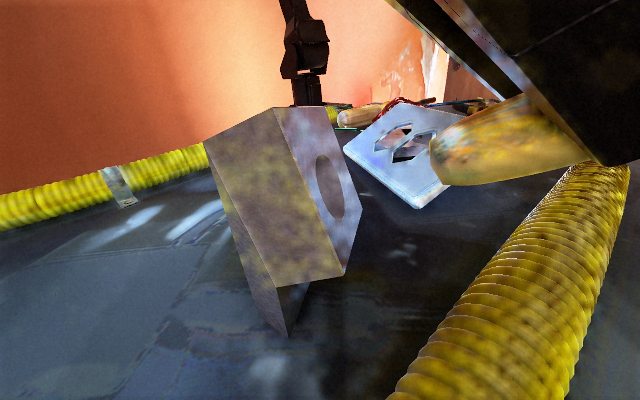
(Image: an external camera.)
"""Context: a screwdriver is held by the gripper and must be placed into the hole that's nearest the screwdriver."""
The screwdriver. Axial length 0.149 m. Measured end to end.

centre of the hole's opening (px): (331, 186)
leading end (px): (430, 164)
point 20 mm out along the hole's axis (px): (394, 166)
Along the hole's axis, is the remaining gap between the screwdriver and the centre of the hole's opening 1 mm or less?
no
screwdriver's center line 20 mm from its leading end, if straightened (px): (513, 139)
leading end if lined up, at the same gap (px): (428, 155)
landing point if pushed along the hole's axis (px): (336, 193)
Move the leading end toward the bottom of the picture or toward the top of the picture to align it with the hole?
up
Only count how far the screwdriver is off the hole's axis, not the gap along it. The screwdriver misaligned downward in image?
Yes
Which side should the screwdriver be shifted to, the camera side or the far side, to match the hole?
The camera side, 2 mm.
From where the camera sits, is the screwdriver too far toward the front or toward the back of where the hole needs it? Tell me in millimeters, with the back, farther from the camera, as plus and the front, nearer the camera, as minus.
+2 mm
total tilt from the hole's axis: 1°
